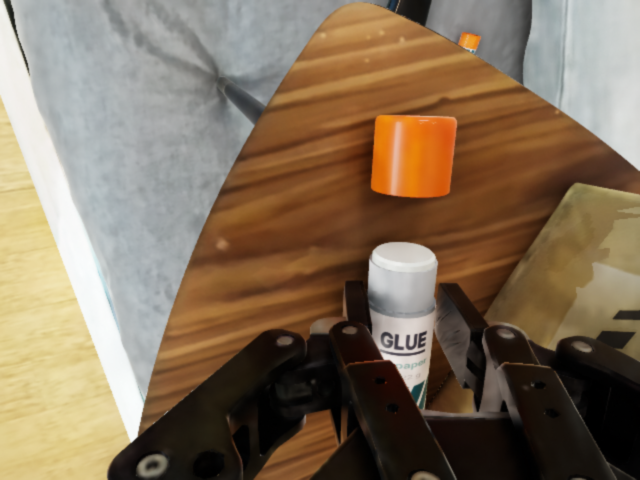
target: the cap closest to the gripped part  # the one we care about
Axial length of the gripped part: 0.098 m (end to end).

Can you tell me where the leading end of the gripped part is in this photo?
(403, 251)
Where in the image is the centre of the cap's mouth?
(409, 189)
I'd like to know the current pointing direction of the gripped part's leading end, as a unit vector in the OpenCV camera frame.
[0.01, -0.94, -0.34]
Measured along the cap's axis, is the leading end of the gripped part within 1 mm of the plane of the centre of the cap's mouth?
No
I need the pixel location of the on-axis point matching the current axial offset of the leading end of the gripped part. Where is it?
(404, 248)
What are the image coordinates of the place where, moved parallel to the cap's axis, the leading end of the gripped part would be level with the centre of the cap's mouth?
(408, 191)
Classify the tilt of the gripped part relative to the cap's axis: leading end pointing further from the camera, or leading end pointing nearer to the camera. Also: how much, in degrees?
3 deg nearer
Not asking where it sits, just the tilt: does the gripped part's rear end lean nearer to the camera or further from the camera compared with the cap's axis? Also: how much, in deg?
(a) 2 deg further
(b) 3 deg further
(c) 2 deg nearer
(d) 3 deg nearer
b
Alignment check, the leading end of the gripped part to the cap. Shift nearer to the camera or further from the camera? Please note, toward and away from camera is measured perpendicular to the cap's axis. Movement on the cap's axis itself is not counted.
Further
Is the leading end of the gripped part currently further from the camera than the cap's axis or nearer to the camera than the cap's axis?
Nearer
